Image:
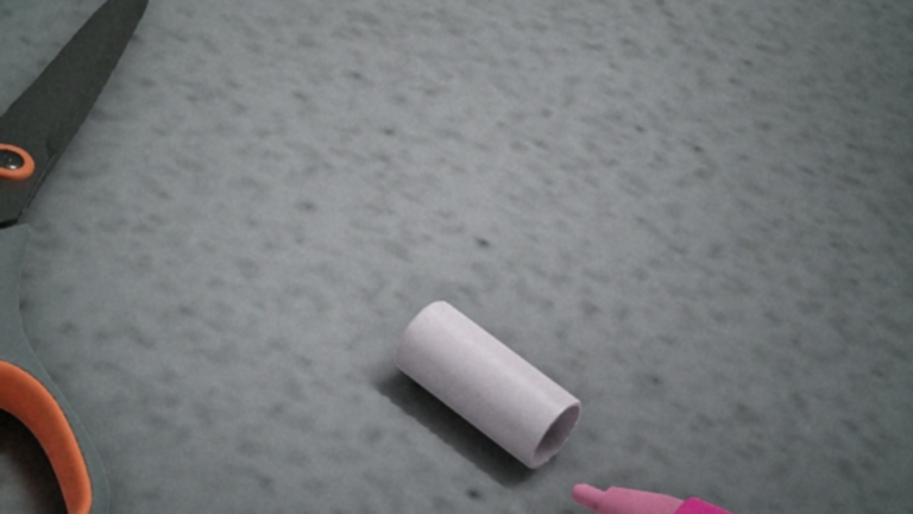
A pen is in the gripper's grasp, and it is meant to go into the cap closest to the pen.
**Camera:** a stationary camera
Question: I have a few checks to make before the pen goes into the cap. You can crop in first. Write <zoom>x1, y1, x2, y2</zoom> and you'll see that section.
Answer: <zoom>470, 274, 710, 514</zoom>
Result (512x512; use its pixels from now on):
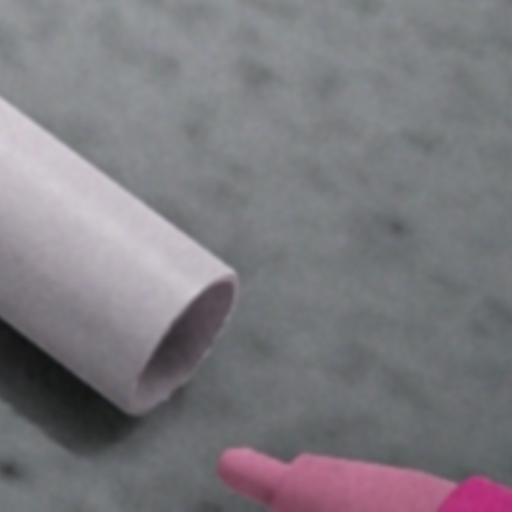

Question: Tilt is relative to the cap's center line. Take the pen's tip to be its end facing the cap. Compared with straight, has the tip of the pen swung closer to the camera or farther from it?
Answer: farther

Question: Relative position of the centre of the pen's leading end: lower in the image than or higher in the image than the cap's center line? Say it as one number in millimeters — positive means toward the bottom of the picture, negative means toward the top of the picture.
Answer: +6.3

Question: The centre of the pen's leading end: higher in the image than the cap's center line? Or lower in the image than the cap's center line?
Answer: lower

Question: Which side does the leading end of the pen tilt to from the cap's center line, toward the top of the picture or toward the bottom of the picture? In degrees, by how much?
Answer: 13° down

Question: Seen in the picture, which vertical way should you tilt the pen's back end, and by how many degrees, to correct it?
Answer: Down, 13°

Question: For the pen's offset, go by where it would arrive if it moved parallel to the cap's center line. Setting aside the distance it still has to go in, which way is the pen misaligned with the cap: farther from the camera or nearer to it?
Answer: Nearer

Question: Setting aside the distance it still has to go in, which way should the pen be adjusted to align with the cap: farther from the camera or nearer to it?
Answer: Farther
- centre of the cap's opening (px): (184, 344)
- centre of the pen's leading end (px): (224, 462)
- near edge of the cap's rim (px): (166, 331)
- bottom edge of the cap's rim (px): (136, 408)
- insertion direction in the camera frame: [-0.76, -0.55, 0.35]
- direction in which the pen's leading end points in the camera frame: [-0.83, -0.32, 0.44]
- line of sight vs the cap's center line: 74°
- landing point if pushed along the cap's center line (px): (139, 398)
